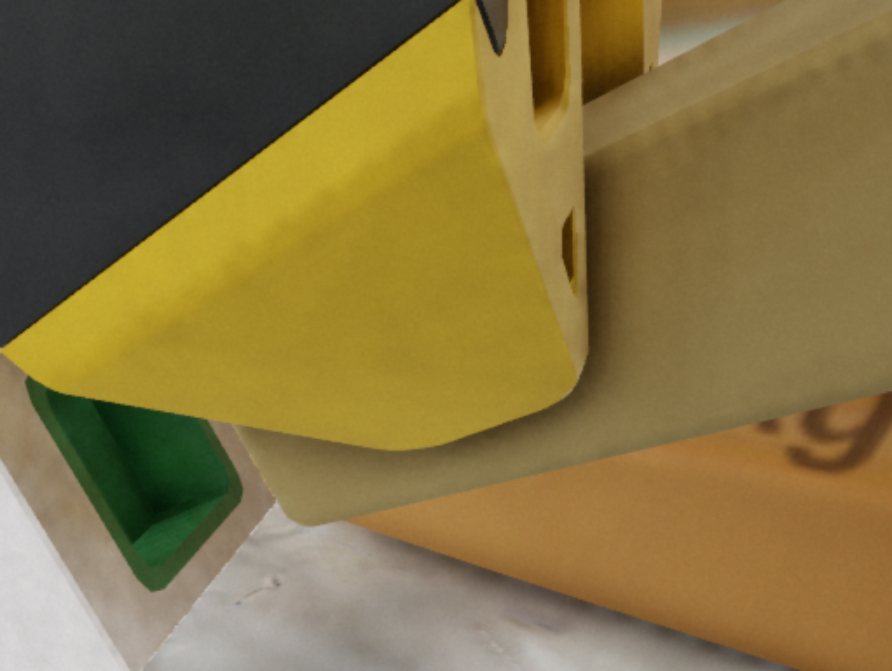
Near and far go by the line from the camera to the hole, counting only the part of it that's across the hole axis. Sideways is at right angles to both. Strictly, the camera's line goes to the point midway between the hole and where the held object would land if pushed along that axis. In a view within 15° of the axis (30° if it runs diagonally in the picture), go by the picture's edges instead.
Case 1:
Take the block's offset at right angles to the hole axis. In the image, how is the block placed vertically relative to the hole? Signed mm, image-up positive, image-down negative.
-2.3 mm

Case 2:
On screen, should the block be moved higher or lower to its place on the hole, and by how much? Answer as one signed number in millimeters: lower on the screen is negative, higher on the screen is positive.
+2.3 mm

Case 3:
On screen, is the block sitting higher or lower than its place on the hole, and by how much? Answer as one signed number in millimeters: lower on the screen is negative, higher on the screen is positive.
-2.3 mm

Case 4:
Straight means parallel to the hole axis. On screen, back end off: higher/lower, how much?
Lower, 5°

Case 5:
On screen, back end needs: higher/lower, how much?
Higher, 5°

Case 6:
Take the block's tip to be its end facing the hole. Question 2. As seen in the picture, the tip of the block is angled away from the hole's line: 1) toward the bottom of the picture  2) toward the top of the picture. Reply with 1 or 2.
2

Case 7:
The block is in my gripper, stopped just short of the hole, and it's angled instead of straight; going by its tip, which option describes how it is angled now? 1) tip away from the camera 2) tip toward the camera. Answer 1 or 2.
1

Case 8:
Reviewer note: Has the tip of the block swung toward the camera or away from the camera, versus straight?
The tip has swung 6° away from the camera.

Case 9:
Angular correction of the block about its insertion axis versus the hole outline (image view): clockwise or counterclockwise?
clockwise

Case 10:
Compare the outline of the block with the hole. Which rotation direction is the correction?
Clockwise
